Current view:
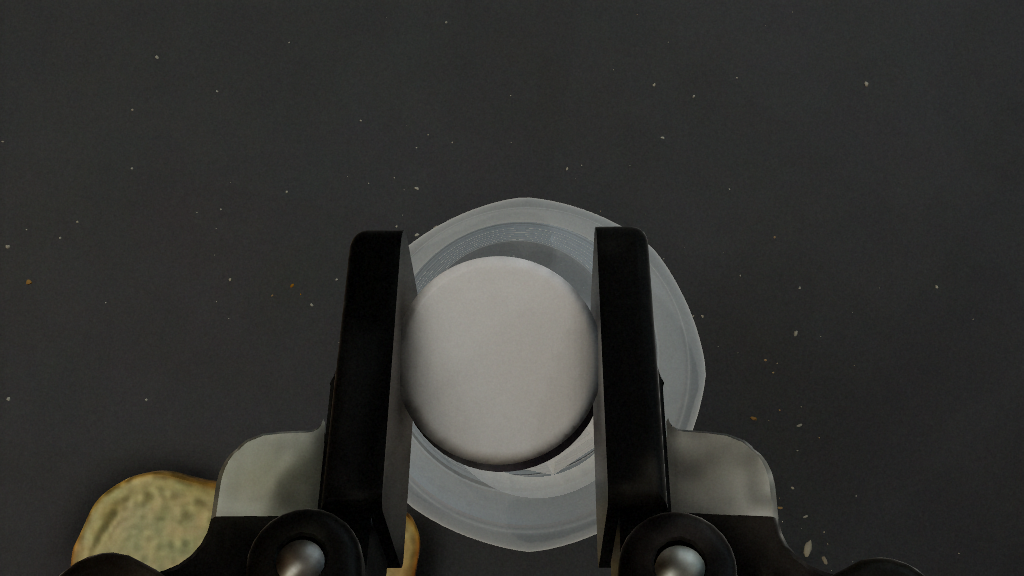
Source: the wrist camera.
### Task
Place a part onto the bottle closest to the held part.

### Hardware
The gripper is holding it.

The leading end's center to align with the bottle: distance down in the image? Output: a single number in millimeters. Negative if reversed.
+4.1
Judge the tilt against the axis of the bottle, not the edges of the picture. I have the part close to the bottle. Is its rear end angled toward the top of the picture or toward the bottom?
Top
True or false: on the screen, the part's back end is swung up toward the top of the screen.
True
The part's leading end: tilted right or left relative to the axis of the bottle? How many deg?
Right, 1.8°
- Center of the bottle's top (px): x=538, y=397
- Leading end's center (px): x=502, y=368
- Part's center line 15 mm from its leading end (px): x=498, y=359
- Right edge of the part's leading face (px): x=604, y=368
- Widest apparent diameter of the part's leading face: 204 px
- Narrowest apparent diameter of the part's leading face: 202 px
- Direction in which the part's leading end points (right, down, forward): [0.02, 0.15, 0.99]
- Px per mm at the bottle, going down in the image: 7.3
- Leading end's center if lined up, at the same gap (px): x=538, y=399
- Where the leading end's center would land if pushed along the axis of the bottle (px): x=501, y=367
